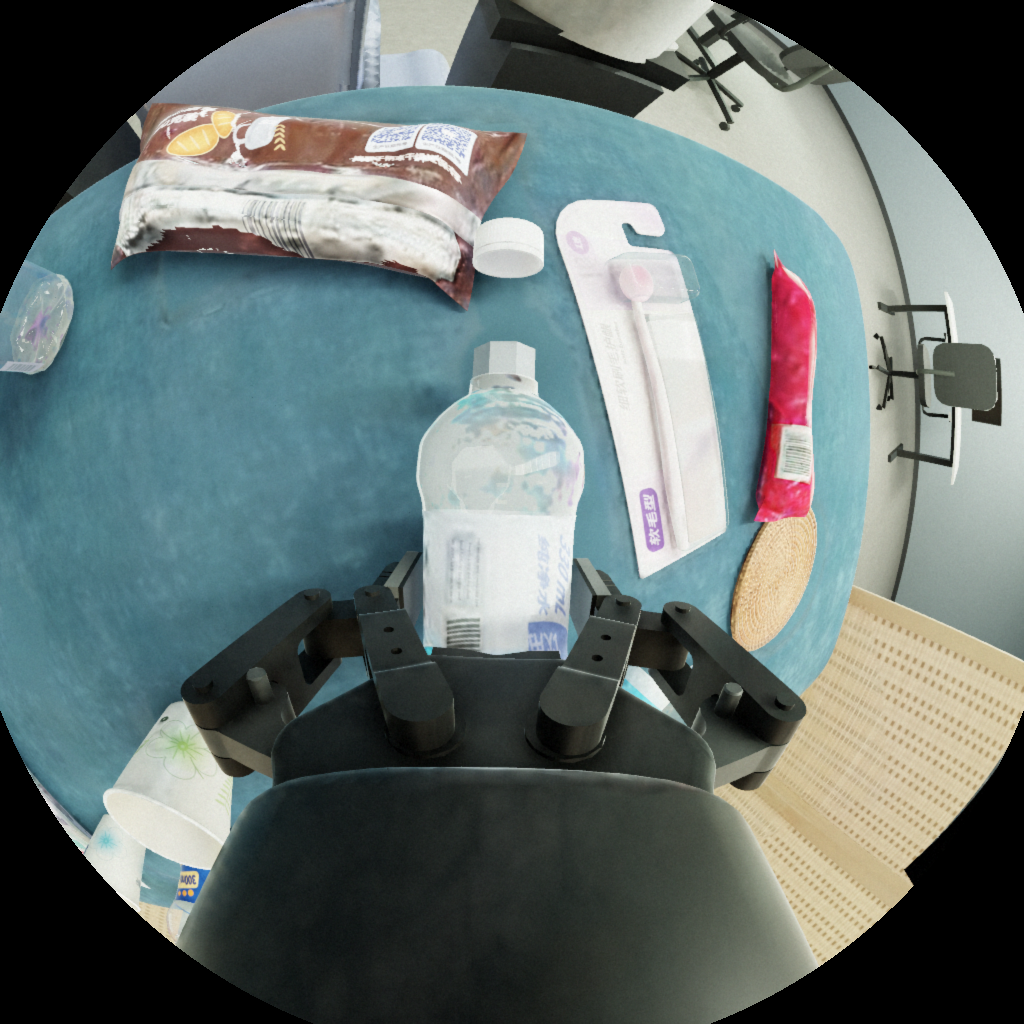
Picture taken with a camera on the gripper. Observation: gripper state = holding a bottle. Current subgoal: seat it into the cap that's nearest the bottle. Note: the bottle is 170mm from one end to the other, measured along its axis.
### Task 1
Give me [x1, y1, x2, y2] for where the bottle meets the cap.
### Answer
[280, 140, 690, 550]
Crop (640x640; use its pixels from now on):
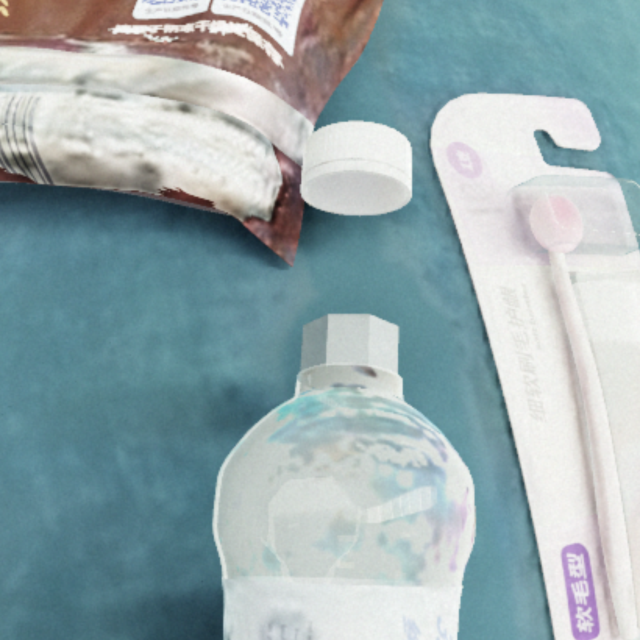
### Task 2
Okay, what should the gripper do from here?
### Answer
Swing the bottle's back end 10 deg away from the camera, pivoting on its leading end. Move the bottle 7 mm away from the camera. Then push it straight in.
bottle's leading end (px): (351, 332)
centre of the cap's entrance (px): (356, 194)
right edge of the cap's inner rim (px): (406, 197)
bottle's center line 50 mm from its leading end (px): (344, 530)
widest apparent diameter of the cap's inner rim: 101 px
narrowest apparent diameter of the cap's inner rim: 42 px
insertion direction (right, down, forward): [0.03, -0.98, -0.20]
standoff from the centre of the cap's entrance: 43 mm
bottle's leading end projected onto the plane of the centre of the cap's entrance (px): (356, 183)
